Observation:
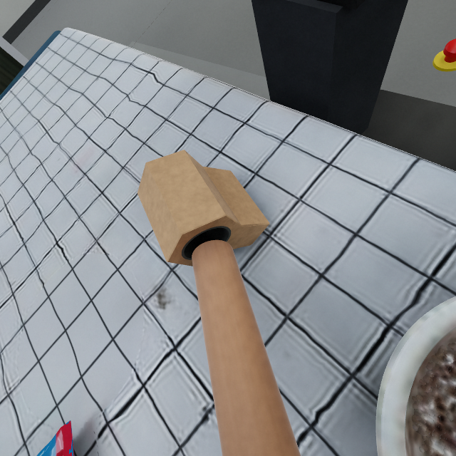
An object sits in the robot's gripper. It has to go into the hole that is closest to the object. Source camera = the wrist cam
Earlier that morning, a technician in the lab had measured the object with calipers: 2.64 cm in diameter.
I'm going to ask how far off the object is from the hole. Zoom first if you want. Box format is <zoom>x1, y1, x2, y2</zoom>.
<zoom>100, 180, 340, 420</zoom>
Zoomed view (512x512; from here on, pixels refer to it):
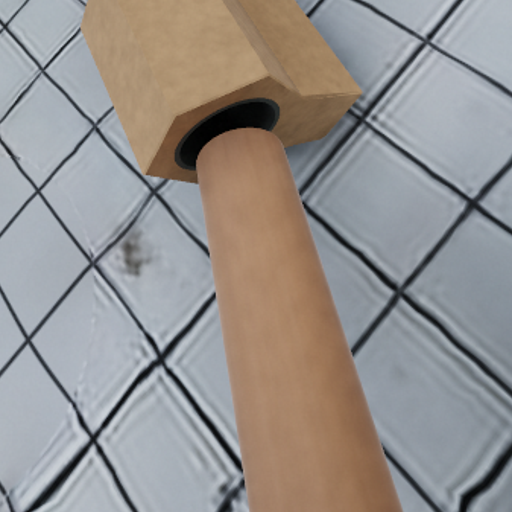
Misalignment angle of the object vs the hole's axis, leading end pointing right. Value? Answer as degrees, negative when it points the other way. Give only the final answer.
12
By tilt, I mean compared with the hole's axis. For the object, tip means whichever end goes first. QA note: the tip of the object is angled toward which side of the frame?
Right
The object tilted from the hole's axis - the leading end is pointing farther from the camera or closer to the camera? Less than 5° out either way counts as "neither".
farther
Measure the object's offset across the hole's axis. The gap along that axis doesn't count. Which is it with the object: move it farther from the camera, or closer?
Move it closer to the camera, 2 mm.
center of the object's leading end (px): (240, 157)
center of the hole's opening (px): (229, 136)
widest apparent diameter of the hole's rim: 106 px
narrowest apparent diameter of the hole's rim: 46 px
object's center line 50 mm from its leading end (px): (281, 327)
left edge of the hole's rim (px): (182, 161)
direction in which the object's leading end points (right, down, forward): [-0.23, -0.68, 0.69]
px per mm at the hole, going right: 3.4
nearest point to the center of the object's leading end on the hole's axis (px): (239, 154)
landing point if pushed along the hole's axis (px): (230, 138)
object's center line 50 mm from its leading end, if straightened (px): (328, 319)
